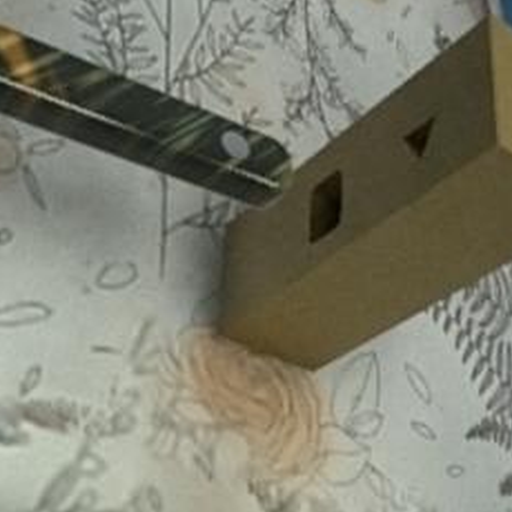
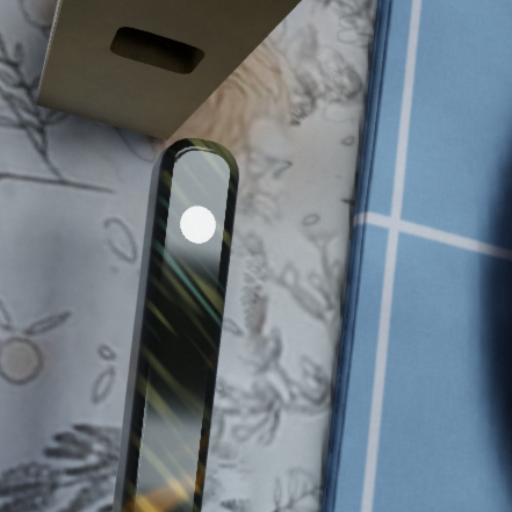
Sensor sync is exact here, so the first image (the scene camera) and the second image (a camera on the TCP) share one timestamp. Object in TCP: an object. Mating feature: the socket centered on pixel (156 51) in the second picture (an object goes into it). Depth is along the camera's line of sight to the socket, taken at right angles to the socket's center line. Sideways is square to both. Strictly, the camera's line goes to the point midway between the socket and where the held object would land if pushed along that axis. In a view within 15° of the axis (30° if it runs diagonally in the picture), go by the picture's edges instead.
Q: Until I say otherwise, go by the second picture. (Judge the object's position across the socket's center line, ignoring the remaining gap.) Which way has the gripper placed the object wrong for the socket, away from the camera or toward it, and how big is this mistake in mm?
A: Toward the camera, 6.9 mm.
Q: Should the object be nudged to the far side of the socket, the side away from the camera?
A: Yes
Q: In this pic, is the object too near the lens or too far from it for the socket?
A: Too near
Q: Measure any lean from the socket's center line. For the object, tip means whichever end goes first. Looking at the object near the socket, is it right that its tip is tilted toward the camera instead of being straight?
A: Yes
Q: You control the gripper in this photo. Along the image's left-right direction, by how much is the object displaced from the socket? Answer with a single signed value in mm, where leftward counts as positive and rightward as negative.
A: -9.1 mm
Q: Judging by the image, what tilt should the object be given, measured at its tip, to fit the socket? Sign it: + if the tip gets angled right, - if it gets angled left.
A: 3°
